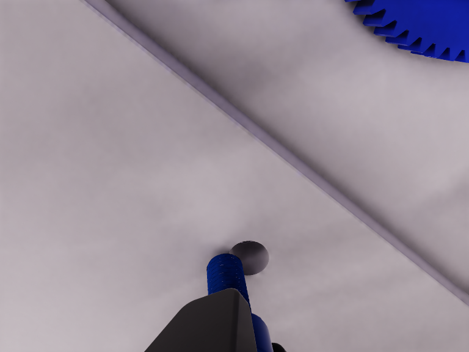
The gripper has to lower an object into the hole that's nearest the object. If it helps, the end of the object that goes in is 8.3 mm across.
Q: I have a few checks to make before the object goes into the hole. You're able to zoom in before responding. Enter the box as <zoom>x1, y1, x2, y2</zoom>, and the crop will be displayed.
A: <zoom>140, 170, 290, 320</zoom>
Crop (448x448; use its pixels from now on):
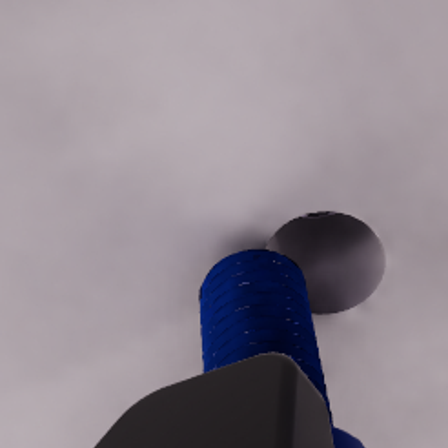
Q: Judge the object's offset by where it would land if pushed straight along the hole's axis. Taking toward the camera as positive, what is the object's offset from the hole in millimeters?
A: -1 mm
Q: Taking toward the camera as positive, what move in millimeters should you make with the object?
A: 1 mm
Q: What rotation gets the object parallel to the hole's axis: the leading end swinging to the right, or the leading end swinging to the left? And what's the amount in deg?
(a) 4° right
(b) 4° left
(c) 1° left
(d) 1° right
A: a
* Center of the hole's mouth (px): (324, 265)
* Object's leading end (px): (252, 289)
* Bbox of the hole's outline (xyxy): [264, 215, 383, 314]
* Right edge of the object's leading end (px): (307, 284)
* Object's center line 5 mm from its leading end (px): (257, 332)
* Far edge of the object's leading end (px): (255, 333)
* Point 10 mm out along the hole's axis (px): (333, 353)
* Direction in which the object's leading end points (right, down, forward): [-0.09, -0.39, 0.92]
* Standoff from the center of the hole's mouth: 1 mm
